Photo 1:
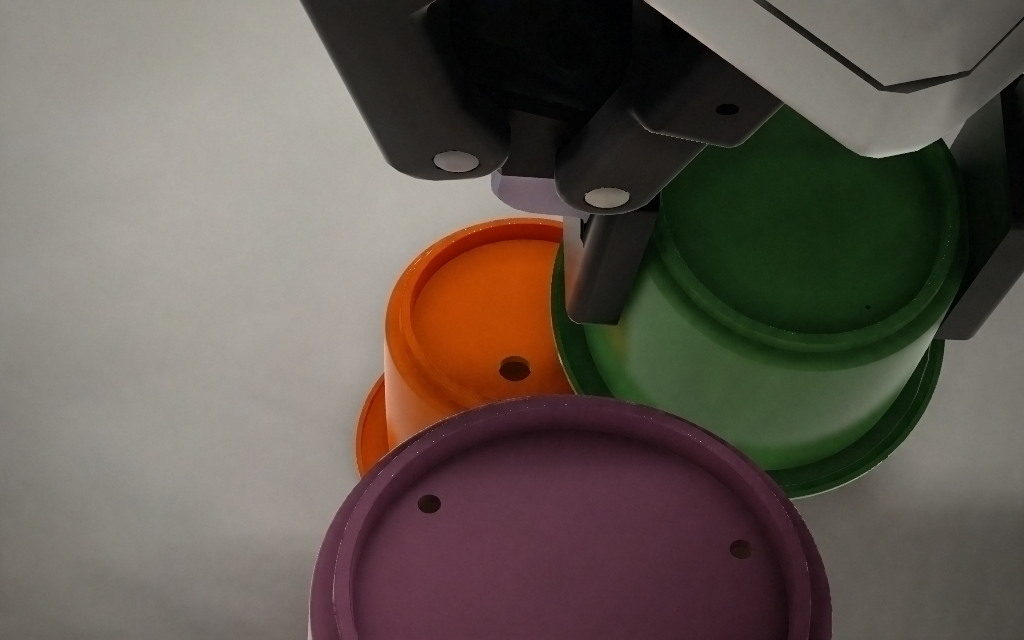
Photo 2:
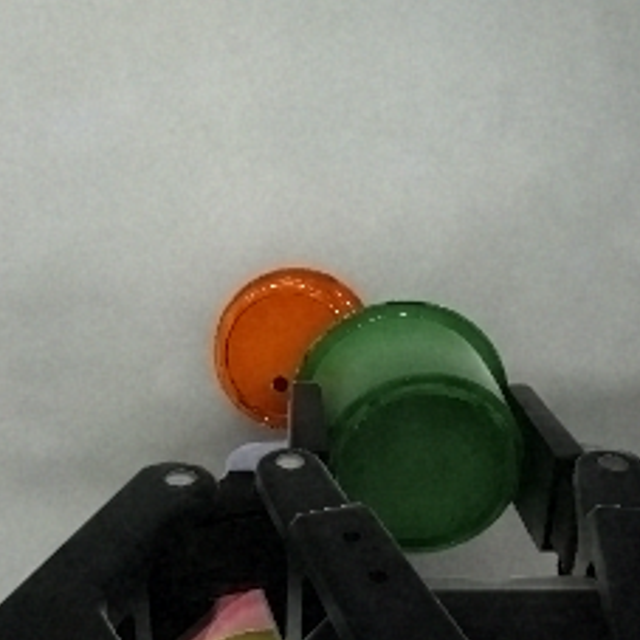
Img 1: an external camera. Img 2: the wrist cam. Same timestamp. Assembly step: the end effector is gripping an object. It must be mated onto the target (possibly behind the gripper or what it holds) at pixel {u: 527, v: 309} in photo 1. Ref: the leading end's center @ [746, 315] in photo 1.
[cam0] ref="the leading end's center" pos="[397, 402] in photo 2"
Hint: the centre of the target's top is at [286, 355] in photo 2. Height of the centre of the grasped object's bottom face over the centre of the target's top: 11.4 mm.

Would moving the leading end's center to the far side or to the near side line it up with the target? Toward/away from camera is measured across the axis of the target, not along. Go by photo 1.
far side

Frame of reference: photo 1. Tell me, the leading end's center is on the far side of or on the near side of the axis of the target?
near side

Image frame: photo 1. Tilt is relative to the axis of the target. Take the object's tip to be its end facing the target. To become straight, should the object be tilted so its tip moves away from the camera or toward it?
It should be tilted so its tip moves toward the camera.

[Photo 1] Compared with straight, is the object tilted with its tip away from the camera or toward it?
It's tilted with its tip away from the camera.

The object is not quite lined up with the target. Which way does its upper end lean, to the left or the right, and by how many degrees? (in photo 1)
To the right, 7.3°

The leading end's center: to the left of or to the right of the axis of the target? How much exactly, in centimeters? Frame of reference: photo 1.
right, 3.07 cm

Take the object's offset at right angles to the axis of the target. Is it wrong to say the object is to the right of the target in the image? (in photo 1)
No
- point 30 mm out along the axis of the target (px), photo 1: [532, 164]
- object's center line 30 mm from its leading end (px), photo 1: [794, 222]
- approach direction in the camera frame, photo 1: [-0.02, 0.65, 0.76]
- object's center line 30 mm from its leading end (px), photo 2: [418, 459]
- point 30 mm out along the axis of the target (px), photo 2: [275, 362]
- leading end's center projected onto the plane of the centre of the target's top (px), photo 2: [395, 397]
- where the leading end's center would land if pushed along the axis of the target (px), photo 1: [738, 367]
